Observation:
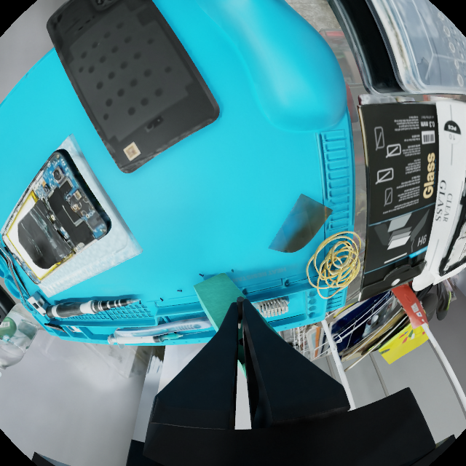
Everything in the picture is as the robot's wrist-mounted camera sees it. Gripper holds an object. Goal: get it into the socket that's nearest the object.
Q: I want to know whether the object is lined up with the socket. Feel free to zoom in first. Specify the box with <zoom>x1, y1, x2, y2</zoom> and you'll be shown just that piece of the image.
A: <zoom>190, 280, 290, 380</zoom>
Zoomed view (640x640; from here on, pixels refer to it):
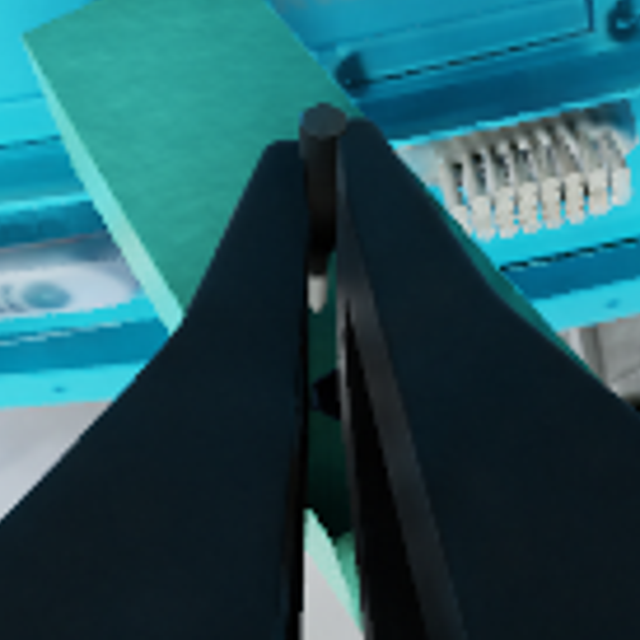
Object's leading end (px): (317, 308)
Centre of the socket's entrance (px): (338, 393)
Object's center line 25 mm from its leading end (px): (322, 139)
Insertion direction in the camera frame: [0.17, 0.86, 0.49]
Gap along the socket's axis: 1.2 mm
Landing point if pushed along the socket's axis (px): (319, 315)
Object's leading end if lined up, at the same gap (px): (336, 387)
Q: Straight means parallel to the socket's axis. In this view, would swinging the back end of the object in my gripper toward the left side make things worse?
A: No
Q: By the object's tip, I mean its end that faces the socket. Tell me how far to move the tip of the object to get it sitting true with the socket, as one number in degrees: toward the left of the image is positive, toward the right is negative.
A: -9°
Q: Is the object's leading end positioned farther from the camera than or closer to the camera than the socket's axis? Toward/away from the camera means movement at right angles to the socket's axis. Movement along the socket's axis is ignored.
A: Farther
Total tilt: 10 degrees
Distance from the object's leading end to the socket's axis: 9.3 mm
